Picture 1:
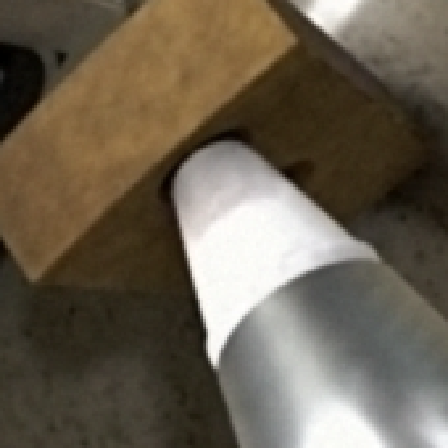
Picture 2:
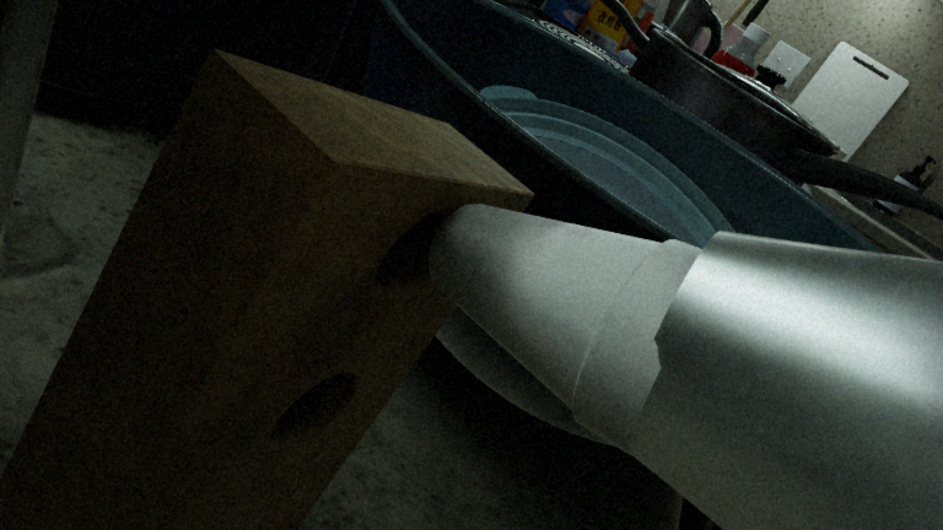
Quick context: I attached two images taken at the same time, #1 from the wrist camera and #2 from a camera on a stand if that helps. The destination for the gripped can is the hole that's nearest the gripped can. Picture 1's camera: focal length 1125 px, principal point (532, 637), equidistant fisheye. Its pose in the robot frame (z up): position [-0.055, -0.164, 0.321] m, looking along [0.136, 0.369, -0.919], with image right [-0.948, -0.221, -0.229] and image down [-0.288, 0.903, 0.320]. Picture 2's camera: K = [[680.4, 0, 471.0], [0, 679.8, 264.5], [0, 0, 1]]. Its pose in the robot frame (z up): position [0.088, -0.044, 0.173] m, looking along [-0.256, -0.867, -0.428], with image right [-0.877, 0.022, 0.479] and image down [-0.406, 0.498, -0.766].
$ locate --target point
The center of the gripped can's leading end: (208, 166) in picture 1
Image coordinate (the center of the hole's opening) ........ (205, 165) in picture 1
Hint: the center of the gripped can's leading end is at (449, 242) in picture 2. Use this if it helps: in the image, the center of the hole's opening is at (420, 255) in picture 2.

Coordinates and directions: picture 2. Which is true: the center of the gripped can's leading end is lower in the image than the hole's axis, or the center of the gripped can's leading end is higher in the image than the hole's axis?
Higher
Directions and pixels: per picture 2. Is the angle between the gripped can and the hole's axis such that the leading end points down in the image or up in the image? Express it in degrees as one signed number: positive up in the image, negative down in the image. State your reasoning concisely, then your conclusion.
Leading end at (449, 242)
50 mm back along its center line: (698, 359)
If it were straight, that would be at (654, 428)
The difference has a component of 79.0 px up in the image
At about 6.14 px/mm, that's 79.0 / 6.14 = 12.9 mm
Its tail end leans asin(12.9 / 50) = 15° that way, so its leading end points down in the image
Answer: -15
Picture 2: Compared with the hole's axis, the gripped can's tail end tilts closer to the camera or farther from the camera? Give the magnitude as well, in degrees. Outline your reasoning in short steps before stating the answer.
If it were straight, the gripped can would be seen about 67° from end-on
It's seen about 61° from end-on
Its tail end leans 67 - 61 = 6° closer to the camera, so its leading end points farther from the camera
Answer: 6° closer
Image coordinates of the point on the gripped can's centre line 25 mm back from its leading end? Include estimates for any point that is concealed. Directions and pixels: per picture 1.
(261, 253)
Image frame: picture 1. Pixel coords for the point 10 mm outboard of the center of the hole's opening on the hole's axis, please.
(231, 201)
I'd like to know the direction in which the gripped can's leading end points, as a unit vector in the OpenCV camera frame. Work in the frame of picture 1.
[-0.52, -0.84, 0.14]
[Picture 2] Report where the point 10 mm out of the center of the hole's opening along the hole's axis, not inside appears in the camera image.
(455, 288)
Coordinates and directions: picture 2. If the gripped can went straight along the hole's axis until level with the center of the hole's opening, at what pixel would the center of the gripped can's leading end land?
(439, 234)
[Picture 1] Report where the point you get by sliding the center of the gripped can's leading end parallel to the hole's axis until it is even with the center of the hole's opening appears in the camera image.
(201, 156)
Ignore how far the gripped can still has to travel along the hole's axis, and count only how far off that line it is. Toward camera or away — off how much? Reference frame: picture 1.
5.5 mm toward the camera.
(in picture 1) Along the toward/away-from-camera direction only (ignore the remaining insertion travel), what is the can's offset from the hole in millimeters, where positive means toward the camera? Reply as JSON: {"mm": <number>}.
{"mm": 5.5}
